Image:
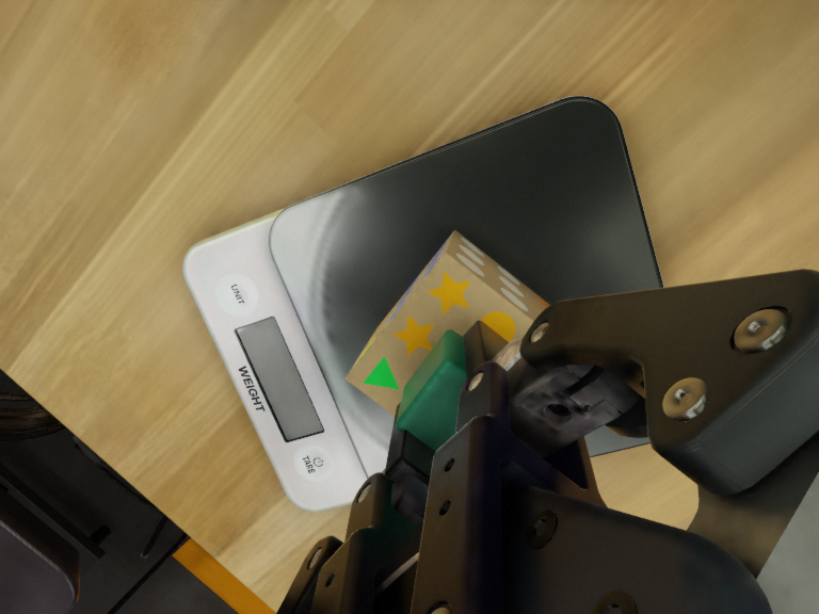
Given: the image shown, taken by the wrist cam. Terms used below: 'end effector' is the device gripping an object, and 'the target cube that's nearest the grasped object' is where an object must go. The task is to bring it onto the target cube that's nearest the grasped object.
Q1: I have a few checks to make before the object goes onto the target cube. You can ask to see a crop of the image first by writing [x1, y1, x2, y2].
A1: [240, 180, 630, 570]
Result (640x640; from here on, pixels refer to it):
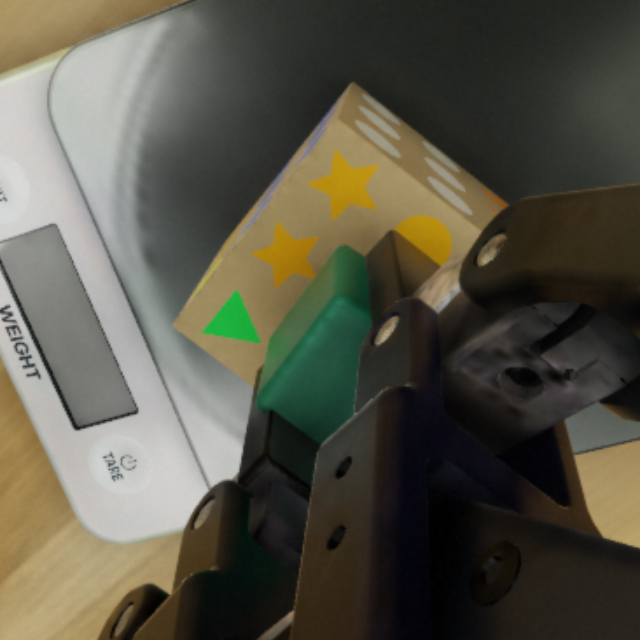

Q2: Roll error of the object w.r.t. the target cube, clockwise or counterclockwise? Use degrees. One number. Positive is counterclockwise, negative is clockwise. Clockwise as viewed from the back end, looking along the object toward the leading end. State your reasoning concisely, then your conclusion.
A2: Across its leading end, its midline runs from (303, 290) to (413, 361)
Matched to the target cube, that would run from (305, 286) to (410, 364)
So it's rolled about 4° counterclockwise
So: 4

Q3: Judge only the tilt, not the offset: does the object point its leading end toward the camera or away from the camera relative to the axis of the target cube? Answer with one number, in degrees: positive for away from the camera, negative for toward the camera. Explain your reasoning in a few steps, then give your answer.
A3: If it were straight, the object would be seen about 24° from end-on
It's seen about 26° from end-on
Its back end leans 26 - 24 = 2° away from the camera, so its leading end points toward the camera
So: -2

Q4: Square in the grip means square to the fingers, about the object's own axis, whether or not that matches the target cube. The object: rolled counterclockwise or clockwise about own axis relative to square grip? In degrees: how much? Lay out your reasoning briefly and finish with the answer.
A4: Across its leading end, its midline runs from (303, 290) to (413, 361)
Square in the fingers, that would run from (307, 285) to (408, 366)
So it's rolled about 6° counterclockwise
So: counterclockwise, 6°

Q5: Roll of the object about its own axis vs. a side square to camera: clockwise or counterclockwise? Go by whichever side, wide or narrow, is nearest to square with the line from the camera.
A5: clockwise

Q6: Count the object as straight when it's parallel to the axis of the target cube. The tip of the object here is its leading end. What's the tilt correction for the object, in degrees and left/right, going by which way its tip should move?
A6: 3° right

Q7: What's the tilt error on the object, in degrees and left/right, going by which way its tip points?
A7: 3° left

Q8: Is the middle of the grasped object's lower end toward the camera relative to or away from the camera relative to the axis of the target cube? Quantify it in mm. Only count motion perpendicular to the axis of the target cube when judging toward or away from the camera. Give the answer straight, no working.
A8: toward, 0.1 mm
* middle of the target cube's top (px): (360, 312)
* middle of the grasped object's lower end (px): (358, 326)
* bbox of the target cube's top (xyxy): [170, 117, 566, 486]
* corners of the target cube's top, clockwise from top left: (337, 117), (566, 297), (381, 486), (170, 326)
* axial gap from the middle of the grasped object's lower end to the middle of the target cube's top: 6.9 mm
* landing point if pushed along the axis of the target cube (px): (360, 312)
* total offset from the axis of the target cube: 0.2 mm
